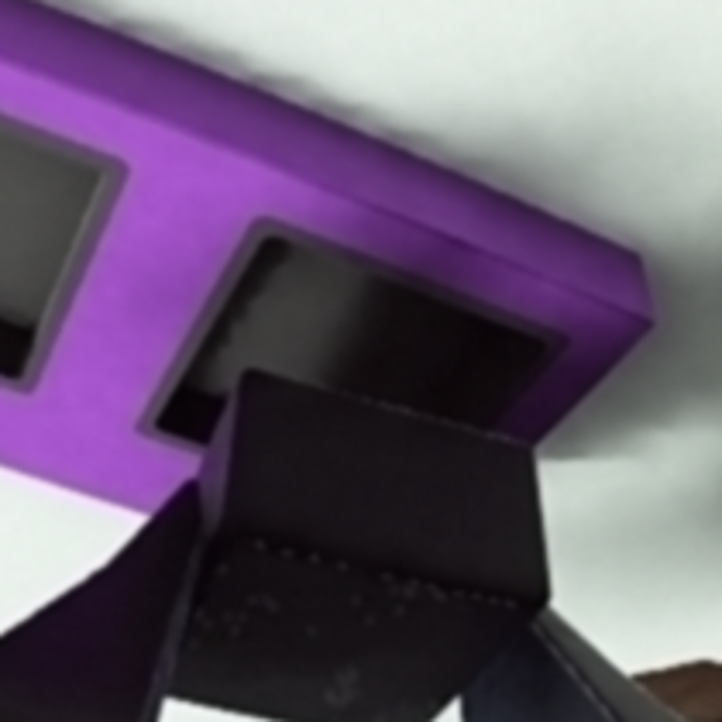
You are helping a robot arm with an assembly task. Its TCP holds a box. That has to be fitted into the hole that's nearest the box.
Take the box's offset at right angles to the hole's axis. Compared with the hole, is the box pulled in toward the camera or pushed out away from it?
Pushed out

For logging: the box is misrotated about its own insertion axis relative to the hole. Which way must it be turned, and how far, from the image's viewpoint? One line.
clockwise 6 degrees

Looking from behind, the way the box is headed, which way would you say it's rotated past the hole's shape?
Counterclockwise.

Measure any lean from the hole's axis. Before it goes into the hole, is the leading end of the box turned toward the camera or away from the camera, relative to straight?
away
